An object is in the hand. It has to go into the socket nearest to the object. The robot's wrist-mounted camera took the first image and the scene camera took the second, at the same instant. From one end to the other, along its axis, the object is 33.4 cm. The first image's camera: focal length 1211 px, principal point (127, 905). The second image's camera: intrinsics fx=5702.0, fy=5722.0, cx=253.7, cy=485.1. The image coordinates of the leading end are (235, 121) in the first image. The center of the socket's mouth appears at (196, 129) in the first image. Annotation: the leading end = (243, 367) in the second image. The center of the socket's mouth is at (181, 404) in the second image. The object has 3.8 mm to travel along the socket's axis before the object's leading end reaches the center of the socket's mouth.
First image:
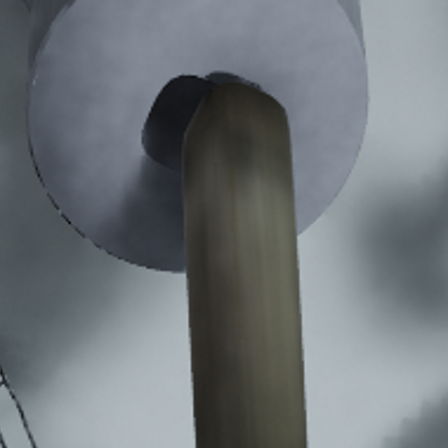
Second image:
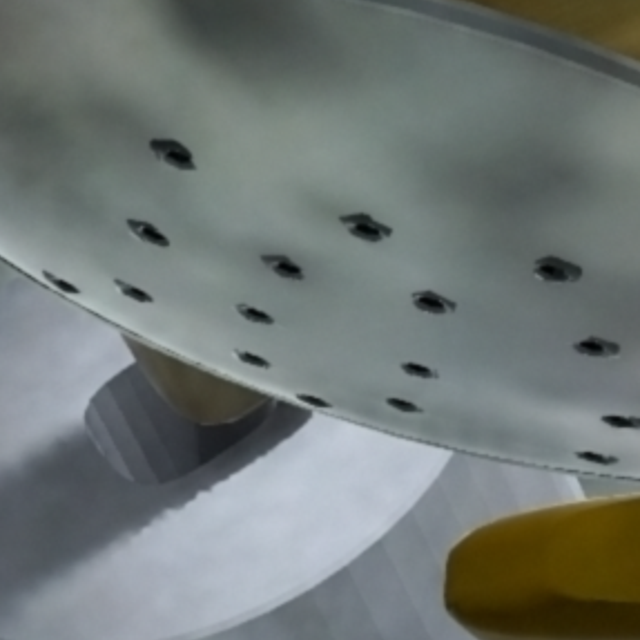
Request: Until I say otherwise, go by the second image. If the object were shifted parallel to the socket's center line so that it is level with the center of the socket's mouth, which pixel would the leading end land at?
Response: (256, 392)
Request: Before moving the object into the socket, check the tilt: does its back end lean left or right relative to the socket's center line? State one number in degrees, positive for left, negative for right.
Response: 1
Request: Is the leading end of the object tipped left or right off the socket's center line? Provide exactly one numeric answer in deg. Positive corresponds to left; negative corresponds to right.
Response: -1
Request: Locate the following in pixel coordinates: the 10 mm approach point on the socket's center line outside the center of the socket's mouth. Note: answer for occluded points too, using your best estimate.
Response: (146, 338)
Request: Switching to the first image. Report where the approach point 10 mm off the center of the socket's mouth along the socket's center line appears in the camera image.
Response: (197, 164)
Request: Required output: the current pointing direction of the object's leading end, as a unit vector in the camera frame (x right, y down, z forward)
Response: [0.00, -0.94, 0.35]
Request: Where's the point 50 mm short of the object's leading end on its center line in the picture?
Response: (243, 316)
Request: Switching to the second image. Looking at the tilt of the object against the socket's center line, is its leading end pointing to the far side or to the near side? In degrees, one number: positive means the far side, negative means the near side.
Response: 1
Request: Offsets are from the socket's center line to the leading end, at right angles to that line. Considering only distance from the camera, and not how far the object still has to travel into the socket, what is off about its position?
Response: It is too close to the camera
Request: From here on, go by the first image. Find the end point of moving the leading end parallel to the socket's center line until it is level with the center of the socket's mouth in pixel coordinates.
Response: (234, 108)
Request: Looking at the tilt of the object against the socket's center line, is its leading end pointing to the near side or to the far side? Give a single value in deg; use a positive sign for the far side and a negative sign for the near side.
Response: -1
